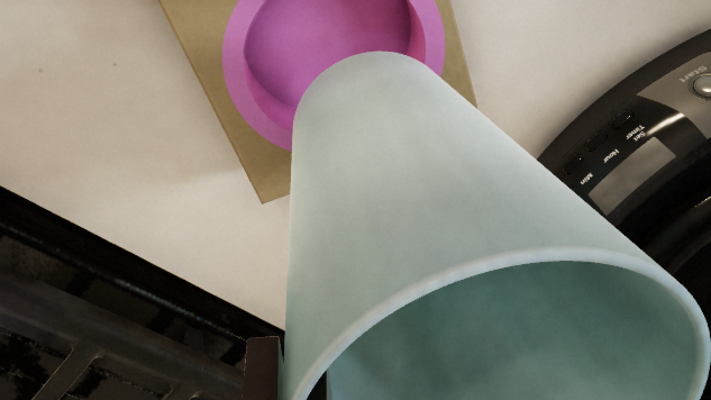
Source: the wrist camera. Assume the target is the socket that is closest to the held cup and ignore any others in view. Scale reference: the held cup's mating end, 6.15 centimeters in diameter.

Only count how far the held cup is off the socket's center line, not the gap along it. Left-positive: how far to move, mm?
4.2 mm
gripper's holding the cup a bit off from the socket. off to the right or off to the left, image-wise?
to the right
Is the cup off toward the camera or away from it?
away
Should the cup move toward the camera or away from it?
toward
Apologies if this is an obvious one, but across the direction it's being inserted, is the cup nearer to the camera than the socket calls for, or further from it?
further
